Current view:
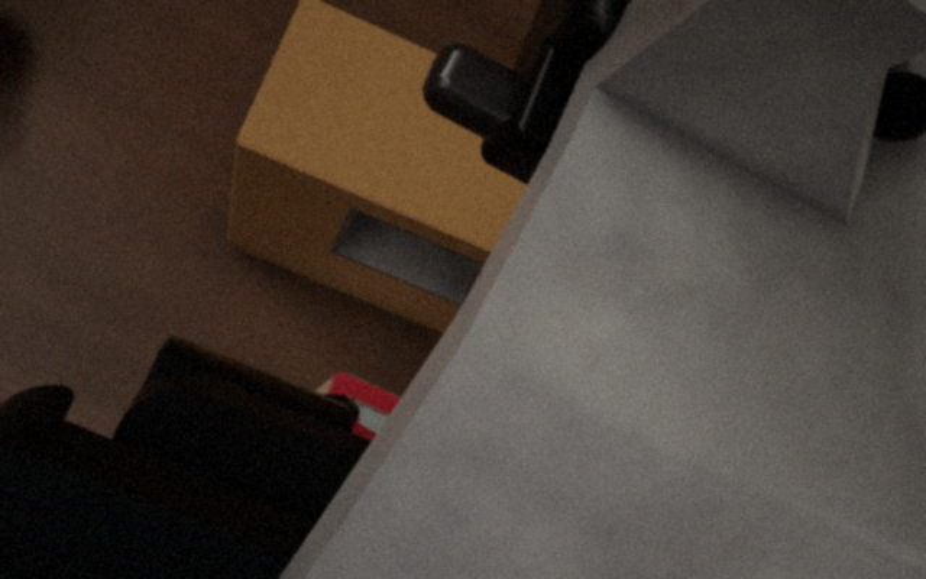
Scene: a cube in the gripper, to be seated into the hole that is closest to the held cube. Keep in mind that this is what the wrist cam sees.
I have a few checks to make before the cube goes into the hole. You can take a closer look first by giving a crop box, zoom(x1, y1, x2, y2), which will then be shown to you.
zoom(260, 0, 710, 450)
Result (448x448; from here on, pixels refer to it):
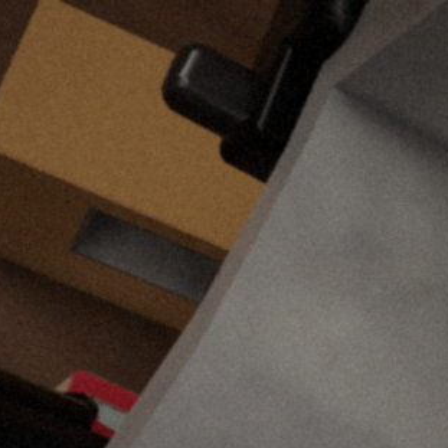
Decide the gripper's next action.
Tilt the cube's back end 8° away from the camera, pivoting on its leading end. Twist it 5° counterclockwise, as seen from its back end. Shift the cube 6.1 mm left and 19.2 mm away from the camera. Then slide it straight in.
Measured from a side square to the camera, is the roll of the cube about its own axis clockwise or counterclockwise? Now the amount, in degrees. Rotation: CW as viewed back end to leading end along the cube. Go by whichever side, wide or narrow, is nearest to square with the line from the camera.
Clockwise, 13°
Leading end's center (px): (126, 415)
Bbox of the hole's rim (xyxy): [75, 210, 239, 302]
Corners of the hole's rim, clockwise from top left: (95, 210), (239, 271), (200, 302), (75, 251)
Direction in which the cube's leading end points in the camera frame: [0.31, -0.86, 0.42]
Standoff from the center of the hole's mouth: 36.6 mm
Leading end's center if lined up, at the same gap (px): (92, 417)
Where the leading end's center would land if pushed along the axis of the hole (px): (189, 244)
